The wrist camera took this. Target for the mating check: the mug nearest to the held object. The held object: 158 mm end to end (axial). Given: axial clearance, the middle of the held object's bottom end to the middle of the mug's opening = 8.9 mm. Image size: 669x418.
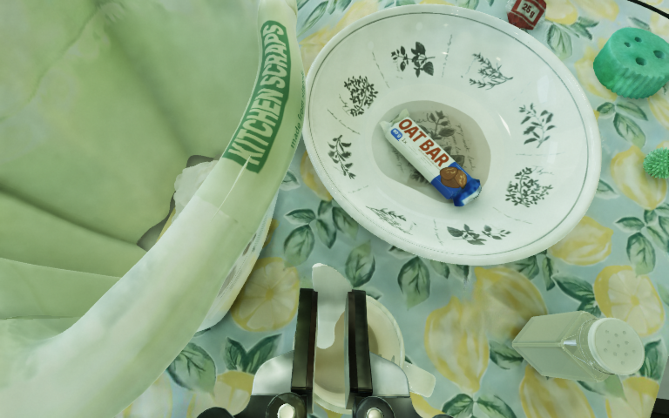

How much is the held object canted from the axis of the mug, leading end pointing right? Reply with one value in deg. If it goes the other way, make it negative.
0

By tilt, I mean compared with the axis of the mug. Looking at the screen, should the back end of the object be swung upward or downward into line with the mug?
downward

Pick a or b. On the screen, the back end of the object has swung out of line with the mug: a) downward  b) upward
b

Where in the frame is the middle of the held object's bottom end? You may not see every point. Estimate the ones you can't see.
(323, 347)

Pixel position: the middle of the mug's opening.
(349, 348)

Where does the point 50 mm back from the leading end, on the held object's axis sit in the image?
(325, 333)

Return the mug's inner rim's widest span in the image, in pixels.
112 px

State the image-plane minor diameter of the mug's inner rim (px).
102 px

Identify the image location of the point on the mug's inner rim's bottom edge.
(350, 408)

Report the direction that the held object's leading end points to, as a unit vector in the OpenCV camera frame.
[-0.05, 0.51, 0.86]

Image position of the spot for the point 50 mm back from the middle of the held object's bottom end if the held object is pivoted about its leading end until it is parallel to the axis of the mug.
(325, 345)

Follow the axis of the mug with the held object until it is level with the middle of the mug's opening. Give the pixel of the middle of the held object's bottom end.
(322, 347)

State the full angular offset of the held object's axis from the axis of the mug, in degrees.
8°
